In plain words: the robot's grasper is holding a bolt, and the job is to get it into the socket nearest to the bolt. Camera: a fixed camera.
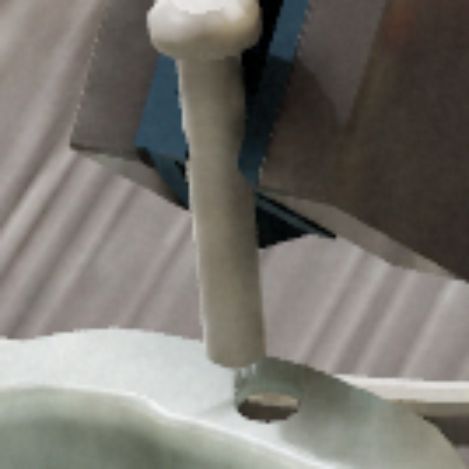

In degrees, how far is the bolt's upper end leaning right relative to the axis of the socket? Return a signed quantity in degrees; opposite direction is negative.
-1

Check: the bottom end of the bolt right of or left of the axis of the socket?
left

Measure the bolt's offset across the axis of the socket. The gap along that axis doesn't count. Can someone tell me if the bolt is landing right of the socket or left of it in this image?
It's landing left of it.

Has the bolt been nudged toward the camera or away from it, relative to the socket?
Away from it

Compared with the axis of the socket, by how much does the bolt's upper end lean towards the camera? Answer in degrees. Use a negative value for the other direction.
-7

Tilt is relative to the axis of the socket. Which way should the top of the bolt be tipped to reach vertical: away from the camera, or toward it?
toward
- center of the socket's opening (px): (268, 401)
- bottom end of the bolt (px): (236, 358)
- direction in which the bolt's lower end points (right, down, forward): [0.10, 0.85, 0.52]
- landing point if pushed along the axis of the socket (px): (238, 377)
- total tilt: 7°
